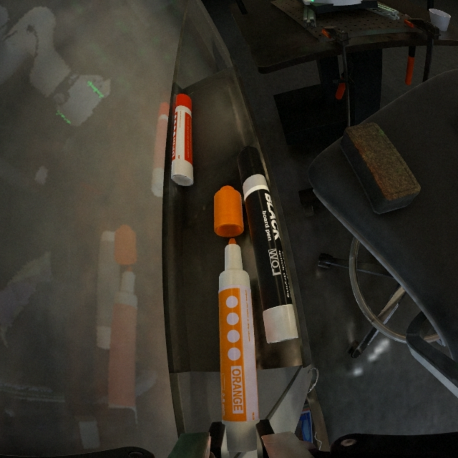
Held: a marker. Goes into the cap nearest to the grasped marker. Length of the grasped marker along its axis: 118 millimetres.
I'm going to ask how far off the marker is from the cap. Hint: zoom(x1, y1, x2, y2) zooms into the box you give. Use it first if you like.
zoom(170, 200, 270, 300)
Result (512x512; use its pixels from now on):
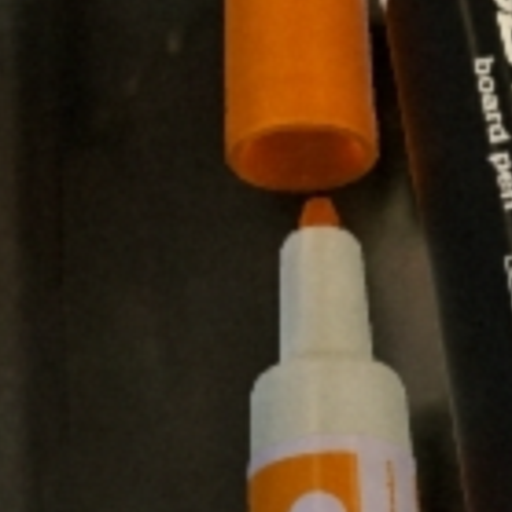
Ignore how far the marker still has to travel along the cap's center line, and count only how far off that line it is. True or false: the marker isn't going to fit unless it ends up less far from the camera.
True
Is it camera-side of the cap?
No.
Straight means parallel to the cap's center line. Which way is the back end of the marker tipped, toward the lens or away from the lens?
Toward the lens
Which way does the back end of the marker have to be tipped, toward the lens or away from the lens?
Away from the lens
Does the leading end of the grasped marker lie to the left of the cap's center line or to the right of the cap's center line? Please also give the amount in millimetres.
1.8 mm right
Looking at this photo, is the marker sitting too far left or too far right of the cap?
It's sitting too far right.
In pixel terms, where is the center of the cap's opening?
(301, 158)
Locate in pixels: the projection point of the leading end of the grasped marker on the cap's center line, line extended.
(302, 183)
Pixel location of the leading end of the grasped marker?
(318, 201)
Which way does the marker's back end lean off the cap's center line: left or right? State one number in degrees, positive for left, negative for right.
0
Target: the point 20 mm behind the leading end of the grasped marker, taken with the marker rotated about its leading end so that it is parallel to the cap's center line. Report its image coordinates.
(323, 359)
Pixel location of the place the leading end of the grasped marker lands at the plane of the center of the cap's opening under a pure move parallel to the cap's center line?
(317, 177)
